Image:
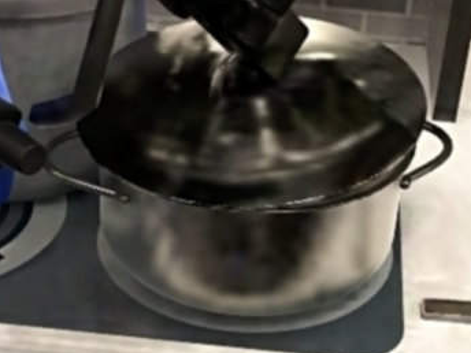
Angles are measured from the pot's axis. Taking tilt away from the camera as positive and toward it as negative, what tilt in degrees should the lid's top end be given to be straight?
+5°
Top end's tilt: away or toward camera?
toward
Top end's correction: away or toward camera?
away
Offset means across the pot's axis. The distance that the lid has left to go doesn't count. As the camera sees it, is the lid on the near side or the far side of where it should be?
the near side
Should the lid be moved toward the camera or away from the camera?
away from the camera
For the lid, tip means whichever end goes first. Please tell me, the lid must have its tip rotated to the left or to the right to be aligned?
To the left.
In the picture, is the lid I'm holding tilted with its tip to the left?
No
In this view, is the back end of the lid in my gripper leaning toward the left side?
Yes
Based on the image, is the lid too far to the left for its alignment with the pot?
Yes
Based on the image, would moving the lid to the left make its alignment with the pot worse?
Yes
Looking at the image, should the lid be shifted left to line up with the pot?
No
